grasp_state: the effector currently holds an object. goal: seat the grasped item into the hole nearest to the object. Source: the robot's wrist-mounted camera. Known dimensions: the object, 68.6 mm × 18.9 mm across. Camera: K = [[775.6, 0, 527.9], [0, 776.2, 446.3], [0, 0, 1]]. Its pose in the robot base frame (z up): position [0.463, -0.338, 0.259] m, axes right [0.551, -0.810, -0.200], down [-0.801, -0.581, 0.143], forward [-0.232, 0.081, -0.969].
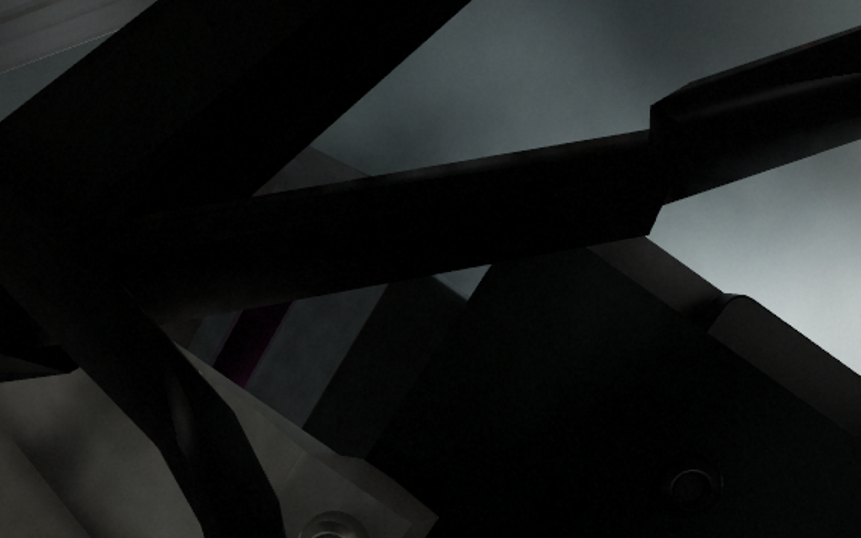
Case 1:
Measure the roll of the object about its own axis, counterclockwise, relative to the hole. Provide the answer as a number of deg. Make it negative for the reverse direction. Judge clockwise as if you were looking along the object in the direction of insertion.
-1

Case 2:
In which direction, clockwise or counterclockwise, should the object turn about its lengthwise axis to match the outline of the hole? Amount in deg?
Counterclockwise, 1 degree

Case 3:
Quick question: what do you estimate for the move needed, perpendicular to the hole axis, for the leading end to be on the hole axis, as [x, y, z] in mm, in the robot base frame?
[-21.5, 0.0, -14.4]

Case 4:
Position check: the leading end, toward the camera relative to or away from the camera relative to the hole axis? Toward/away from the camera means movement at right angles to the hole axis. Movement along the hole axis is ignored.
Toward

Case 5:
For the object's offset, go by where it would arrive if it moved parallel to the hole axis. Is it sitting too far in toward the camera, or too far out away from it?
Too far in toward the camera

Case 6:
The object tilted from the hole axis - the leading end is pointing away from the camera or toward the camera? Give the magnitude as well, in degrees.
Away, 4 degrees

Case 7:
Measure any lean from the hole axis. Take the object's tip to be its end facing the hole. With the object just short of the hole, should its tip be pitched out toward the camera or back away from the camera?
Out toward the camera

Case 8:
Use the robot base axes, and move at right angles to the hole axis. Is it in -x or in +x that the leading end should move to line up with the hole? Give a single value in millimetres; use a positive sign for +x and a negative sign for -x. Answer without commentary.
-21.5

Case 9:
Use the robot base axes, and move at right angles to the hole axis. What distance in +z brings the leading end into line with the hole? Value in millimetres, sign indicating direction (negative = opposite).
-14.4

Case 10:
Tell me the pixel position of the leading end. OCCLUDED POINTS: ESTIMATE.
[337, 389]

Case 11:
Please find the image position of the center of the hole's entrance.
[224, 384]

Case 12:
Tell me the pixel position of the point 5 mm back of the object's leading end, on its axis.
[354, 402]

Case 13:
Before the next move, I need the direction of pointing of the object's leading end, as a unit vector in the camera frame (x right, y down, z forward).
[-0.80, -0.58, 0.15]

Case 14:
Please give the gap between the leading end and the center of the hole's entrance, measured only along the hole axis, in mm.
31.1 mm

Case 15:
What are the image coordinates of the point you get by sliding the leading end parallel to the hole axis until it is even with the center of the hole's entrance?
[231, 312]
